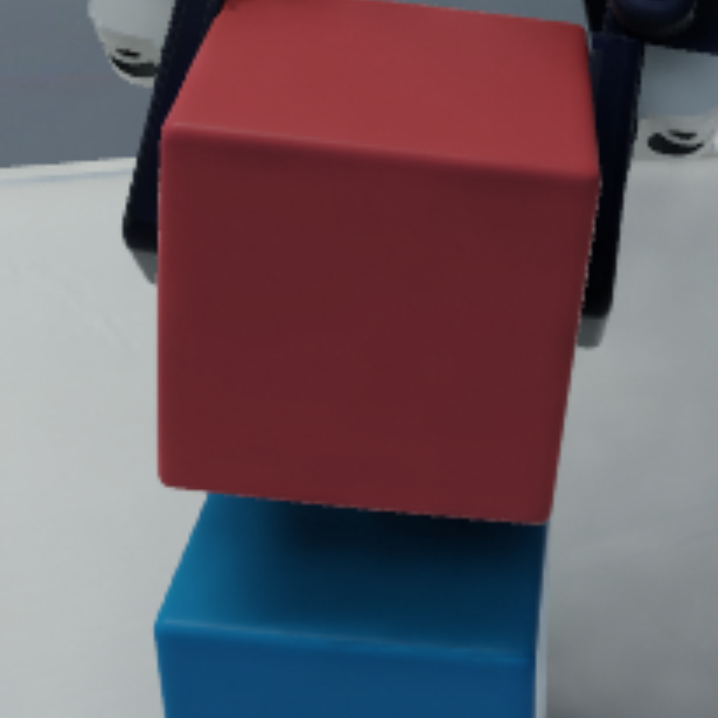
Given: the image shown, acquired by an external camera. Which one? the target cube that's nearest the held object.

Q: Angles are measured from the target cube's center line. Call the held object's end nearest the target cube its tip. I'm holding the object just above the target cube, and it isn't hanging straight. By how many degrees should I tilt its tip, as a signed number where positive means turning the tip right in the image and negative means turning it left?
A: 4°
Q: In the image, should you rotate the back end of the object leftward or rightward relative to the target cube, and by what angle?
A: Leftward, 4°
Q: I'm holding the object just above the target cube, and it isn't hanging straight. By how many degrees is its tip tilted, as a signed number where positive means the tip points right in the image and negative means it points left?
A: -4°
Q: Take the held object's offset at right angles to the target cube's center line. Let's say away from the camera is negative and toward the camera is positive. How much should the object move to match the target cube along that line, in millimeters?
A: +5 mm
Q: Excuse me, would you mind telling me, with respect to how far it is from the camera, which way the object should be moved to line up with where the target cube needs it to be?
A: Nearer the camera
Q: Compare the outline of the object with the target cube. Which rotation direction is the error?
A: Counterclockwise
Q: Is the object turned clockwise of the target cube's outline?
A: No.
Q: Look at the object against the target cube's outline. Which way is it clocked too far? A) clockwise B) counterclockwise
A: B
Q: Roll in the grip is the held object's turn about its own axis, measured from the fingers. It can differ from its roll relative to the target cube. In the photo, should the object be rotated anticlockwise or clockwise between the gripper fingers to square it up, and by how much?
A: It should be rotated 5° clockwise between the fingers.
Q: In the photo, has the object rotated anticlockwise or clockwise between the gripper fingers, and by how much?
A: It has rotated 5° anticlockwise between the fingers.
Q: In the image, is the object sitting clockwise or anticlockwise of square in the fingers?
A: anticlockwise
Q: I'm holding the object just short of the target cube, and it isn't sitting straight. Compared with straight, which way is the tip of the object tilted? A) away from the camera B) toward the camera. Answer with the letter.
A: A
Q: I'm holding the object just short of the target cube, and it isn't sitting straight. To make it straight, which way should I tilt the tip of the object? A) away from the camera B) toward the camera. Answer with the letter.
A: B
